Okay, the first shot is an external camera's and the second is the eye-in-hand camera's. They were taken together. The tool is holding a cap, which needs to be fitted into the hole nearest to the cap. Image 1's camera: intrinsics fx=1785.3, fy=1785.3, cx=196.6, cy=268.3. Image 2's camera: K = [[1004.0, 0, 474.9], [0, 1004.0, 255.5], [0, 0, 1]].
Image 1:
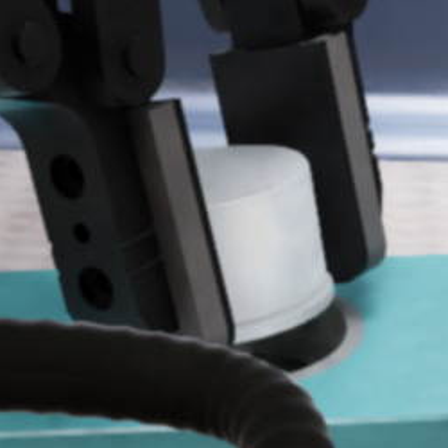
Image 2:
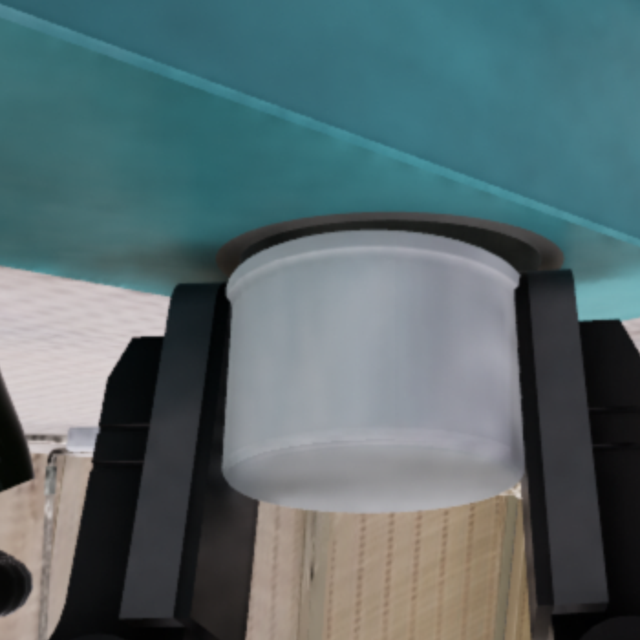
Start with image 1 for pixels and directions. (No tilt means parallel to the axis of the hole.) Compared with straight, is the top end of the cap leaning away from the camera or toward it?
Away
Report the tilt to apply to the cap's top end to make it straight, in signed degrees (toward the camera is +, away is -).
+7°
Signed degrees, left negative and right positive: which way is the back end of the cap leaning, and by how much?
-7°
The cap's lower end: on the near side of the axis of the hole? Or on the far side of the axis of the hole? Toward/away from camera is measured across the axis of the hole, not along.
Near side
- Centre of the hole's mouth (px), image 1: (233, 327)
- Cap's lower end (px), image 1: (223, 308)
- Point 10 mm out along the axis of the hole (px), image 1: (231, 268)
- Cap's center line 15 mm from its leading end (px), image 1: (208, 214)
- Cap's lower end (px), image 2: (378, 296)
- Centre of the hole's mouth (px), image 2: (392, 266)
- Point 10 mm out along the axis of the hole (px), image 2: (392, 351)
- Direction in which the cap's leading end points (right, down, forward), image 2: [-0.03, -0.90, 0.44]
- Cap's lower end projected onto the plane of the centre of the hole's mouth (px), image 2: (378, 265)
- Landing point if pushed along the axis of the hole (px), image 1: (224, 330)
